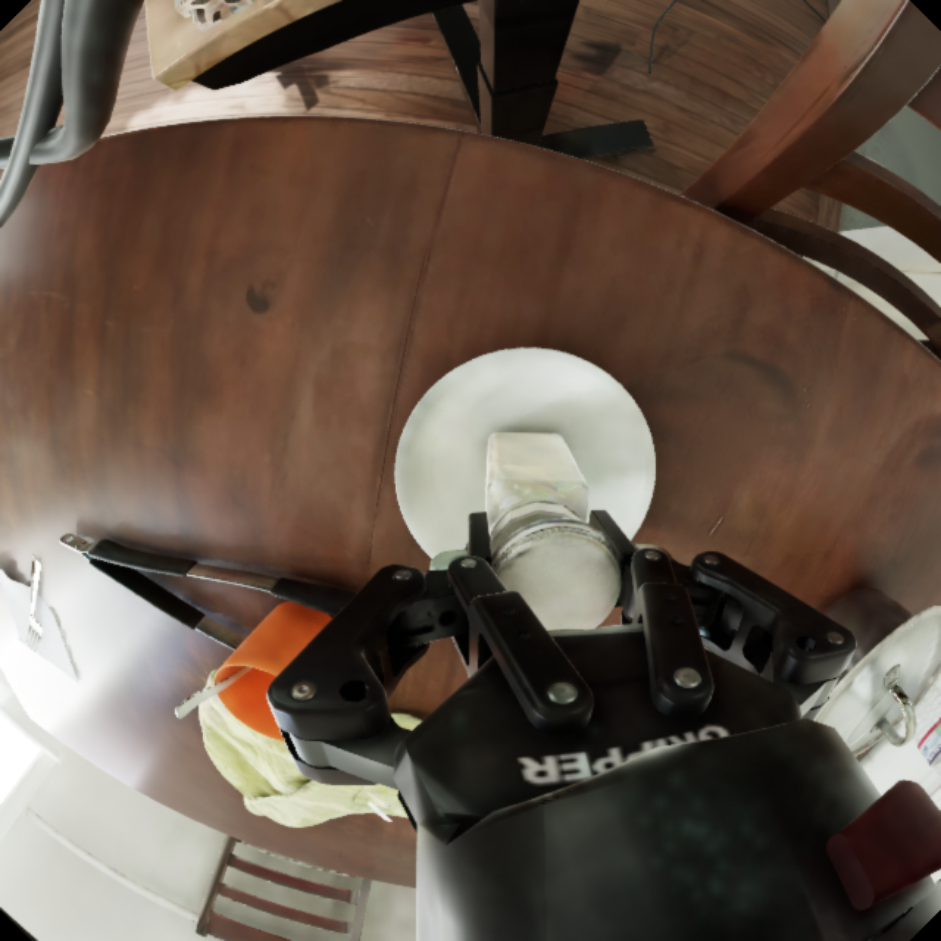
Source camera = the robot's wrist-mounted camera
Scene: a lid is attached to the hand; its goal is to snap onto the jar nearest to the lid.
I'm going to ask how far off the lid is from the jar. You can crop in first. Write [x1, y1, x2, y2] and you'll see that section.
[430, 430, 630, 630]
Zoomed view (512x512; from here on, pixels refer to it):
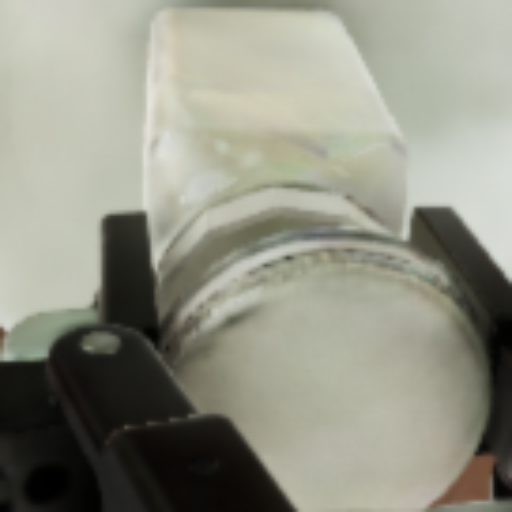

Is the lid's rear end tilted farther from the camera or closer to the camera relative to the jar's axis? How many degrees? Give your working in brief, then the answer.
If it were straight, the lid would be seen about 35° from end-on
It's seen about 34° from end-on
Its rear end leans 35 - 34 = 1° closer to the camera, so its leading end points farther from the camera
Final answer: 1° closer

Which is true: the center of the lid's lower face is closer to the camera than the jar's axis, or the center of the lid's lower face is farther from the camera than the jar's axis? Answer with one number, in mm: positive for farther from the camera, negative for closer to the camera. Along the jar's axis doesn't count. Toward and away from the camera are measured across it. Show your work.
Leading end at (314, 379), jar at (285, 327)
Gap along the axis ≈ 17.4 mm
Pushed straight on, it lands at (301, 311)
Its miss has a component of 12.4 px closer to the camera
Scale that way ≈ 5.93 px/mm
Offset = 12.4 / 5.93 = 2.1 mm
Final answer: -2.1
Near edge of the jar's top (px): (262, 209)
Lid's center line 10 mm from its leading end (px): (328, 422)
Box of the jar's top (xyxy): [151, 207, 414, 434]
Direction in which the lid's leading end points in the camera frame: [0.00, -0.32, 0.95]
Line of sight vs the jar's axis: 32°
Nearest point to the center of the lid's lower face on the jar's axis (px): (296, 396)
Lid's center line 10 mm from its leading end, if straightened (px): (323, 424)
